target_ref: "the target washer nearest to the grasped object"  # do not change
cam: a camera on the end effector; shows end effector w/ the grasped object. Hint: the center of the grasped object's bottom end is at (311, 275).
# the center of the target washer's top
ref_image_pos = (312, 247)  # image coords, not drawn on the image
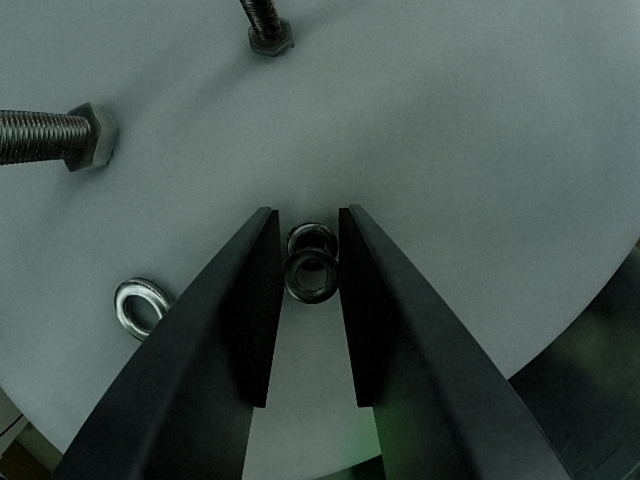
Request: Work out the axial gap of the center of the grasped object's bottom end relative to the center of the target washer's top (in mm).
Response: 12.2 mm

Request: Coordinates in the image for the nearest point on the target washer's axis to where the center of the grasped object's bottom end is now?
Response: (311, 258)

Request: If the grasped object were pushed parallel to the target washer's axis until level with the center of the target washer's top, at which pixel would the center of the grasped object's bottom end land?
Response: (312, 263)

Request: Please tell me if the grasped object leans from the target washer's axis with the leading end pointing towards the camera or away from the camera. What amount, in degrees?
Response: Away, 10 degrees

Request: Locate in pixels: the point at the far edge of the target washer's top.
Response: (311, 272)

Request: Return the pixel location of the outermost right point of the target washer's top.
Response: (338, 249)

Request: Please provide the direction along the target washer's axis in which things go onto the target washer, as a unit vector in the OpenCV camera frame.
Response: [-0.01, -0.26, 0.96]

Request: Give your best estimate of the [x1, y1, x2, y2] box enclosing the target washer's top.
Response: [286, 222, 338, 271]

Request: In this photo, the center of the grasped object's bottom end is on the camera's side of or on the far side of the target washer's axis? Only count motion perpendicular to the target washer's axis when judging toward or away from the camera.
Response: Far side

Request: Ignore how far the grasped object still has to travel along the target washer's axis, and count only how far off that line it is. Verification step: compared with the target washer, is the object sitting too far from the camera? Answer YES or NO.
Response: YES
